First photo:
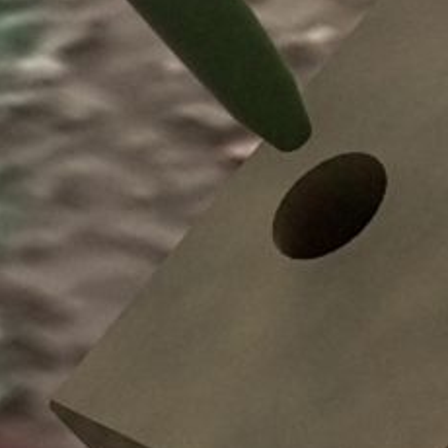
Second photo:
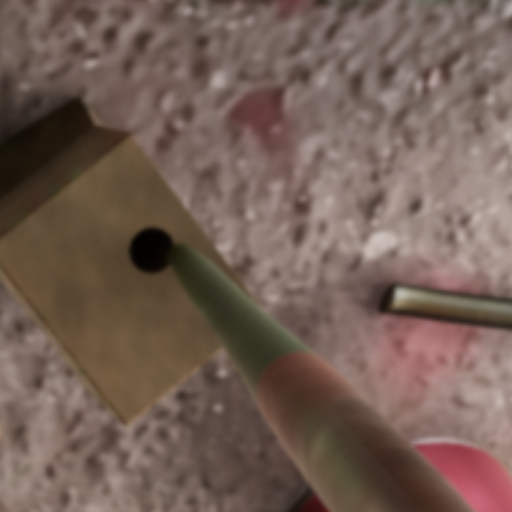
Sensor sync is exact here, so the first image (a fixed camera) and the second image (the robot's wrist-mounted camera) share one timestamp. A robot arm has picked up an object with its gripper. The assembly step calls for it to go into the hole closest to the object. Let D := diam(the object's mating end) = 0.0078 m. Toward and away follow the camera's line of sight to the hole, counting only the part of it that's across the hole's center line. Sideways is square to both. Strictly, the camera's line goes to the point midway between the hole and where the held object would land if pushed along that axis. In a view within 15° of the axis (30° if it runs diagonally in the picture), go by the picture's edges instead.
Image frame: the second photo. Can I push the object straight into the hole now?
No. Swing the object's rear end 4 degrees to the right and 5 degrees toward the top of the picture, pivoting on its leading end. Move the object 4.4 mm to the left. Then push it straight in.
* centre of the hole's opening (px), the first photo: [329, 205]
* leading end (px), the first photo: [293, 135]
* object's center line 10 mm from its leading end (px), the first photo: [230, 52]
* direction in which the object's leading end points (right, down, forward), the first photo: [0.35, 0.65, 0.67]
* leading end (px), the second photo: [176, 250]
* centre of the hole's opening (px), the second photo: [152, 250]
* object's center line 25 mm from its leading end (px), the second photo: [196, 274]
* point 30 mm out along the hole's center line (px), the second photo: [186, 266]
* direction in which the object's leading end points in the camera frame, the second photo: [-0.15, -0.24, 0.96]
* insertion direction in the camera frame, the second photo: [-0.23, -0.16, 0.96]
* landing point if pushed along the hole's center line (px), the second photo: [172, 249]
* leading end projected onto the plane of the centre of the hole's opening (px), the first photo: [320, 167]
